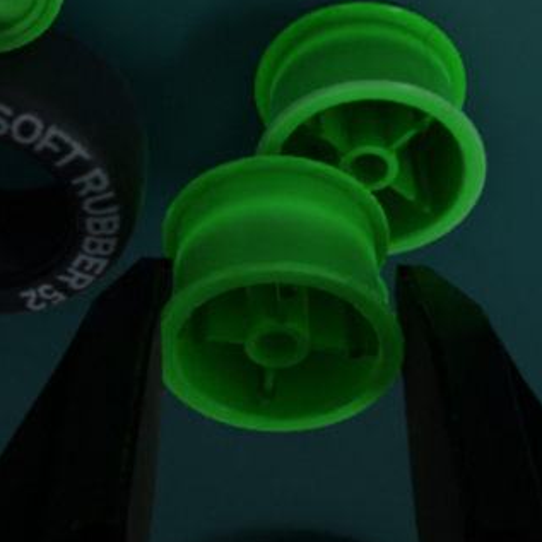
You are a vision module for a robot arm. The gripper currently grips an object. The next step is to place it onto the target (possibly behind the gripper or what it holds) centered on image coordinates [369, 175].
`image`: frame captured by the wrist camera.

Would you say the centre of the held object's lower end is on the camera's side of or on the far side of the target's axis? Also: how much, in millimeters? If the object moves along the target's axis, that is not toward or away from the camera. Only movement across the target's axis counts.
9.5 mm to the far side

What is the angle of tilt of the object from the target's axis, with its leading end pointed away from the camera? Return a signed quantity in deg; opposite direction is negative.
-1.8

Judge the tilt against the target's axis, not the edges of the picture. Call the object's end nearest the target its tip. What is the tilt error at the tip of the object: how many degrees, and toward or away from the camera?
1.8° toward the camera

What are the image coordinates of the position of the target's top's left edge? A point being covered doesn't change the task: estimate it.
[252, 179]

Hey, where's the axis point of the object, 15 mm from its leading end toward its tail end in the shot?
[276, 320]

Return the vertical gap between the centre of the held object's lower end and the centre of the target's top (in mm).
2.2

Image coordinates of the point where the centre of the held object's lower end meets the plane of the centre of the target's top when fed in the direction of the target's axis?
[275, 226]
